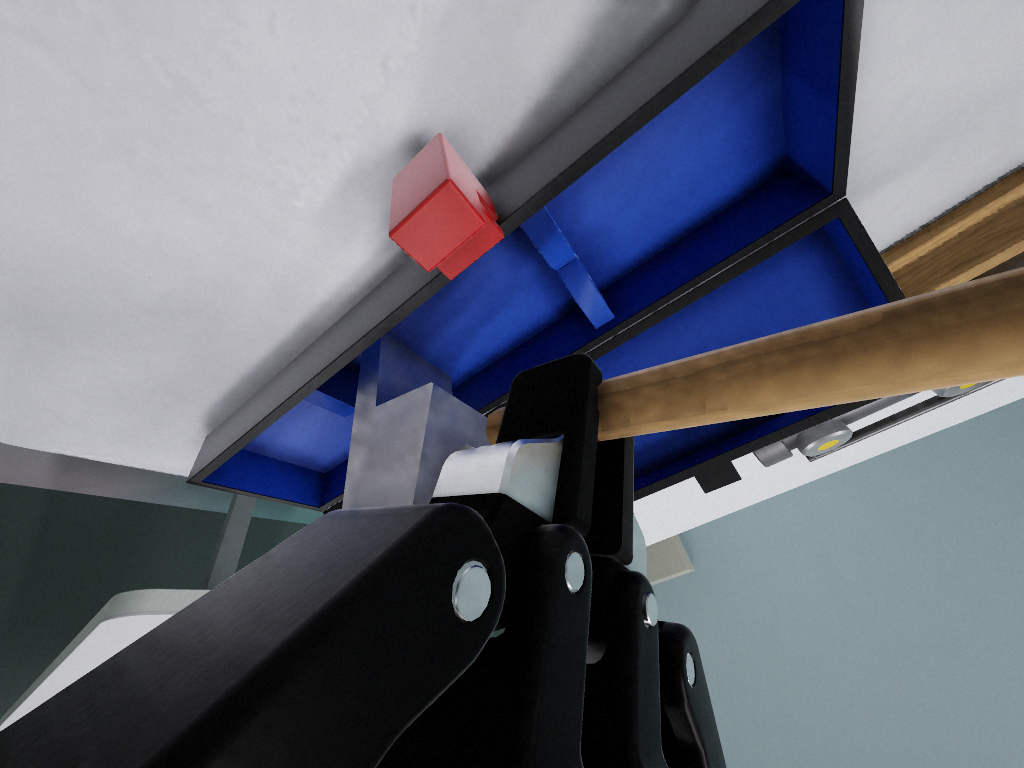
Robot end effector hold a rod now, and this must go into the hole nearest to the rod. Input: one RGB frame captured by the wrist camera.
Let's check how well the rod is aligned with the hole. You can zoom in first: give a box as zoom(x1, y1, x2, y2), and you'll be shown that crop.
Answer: zoom(410, 350, 590, 530)
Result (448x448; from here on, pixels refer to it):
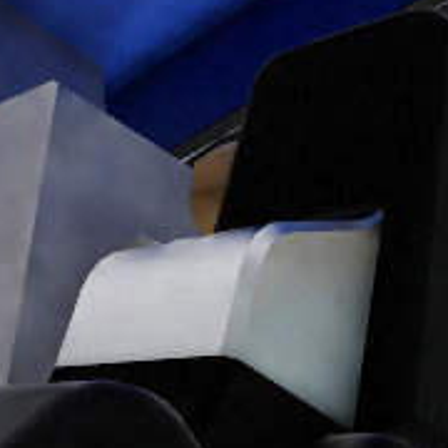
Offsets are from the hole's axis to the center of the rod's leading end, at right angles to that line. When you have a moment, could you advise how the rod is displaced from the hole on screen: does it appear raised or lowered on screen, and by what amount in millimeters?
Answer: Raised, 7.5 mm
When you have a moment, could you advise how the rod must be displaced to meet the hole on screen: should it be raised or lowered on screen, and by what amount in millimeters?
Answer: Lowered, 7.5 mm
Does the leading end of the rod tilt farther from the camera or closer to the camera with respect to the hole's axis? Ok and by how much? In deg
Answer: Farther, 8°
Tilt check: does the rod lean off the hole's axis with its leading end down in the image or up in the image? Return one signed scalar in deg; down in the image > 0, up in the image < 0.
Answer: -4
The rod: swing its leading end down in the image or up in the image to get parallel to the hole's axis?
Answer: Down
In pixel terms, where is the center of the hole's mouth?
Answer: (152, 294)
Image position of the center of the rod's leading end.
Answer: (223, 204)
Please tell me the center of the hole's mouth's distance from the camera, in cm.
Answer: 10.5 cm
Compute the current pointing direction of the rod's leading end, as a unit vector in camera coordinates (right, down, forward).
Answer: [-0.75, 0.24, 0.61]
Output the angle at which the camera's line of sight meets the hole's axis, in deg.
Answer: 51°
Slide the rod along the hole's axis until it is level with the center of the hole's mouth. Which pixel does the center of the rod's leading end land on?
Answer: (137, 230)
